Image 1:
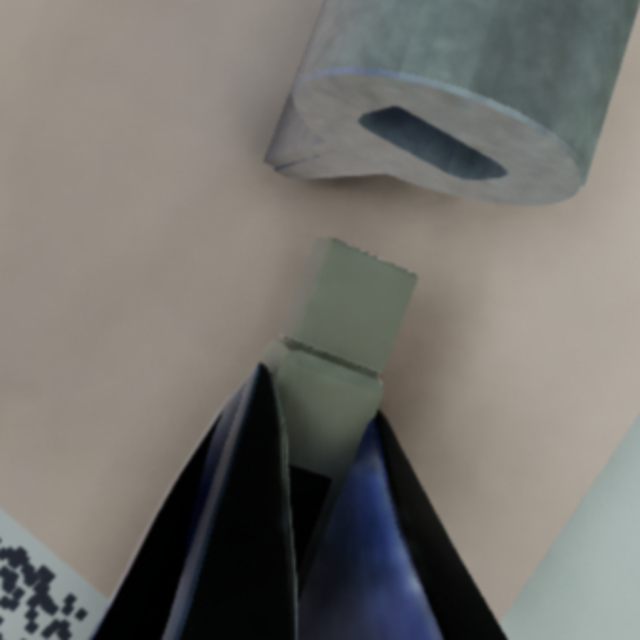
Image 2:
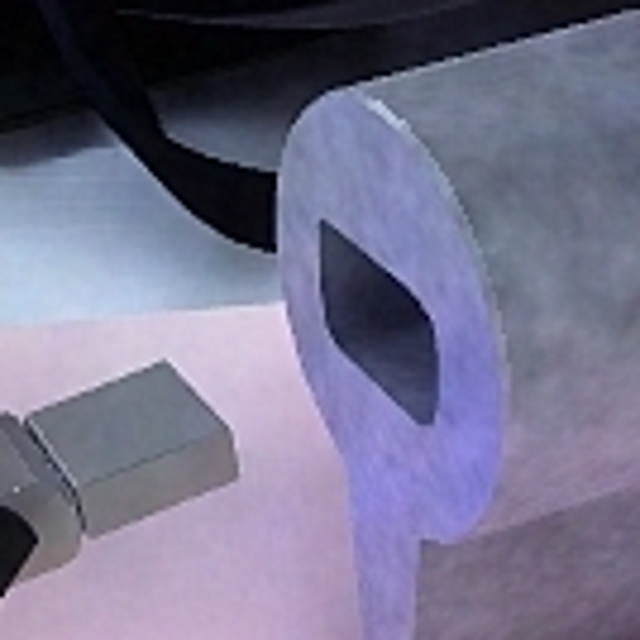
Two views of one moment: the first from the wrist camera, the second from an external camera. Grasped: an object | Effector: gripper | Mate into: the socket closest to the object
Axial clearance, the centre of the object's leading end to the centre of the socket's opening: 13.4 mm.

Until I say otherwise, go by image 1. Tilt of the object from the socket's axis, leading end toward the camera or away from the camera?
toward
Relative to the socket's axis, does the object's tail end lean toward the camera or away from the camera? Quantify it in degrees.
5° away
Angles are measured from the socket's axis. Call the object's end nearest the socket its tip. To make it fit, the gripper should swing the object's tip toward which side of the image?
Left
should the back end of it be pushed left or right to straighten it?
right
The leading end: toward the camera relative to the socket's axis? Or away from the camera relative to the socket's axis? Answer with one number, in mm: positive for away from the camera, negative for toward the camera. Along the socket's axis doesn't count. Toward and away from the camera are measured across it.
3
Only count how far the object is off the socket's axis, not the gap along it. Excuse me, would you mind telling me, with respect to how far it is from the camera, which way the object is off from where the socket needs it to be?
Too far from the camera
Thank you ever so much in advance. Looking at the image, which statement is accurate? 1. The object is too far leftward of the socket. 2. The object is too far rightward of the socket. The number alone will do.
1
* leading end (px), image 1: (368, 254)
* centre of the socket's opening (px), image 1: (432, 146)
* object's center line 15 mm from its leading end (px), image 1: (320, 380)
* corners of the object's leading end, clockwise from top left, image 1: (314, 234), (331, 236), (421, 275), (401, 272)
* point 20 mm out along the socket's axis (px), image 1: (375, 315)
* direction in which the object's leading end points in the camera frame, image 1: [0.36, -0.93, 0.10]
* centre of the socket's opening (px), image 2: (375, 323)
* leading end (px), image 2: (203, 416)
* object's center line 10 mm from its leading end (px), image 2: (78, 466)
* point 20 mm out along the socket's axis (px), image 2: (119, 400)
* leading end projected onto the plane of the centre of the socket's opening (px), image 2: (369, 366)
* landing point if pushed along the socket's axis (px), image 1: (405, 146)
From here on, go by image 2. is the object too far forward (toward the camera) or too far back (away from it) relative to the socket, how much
too far back, 3 mm
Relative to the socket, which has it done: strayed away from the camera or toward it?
away
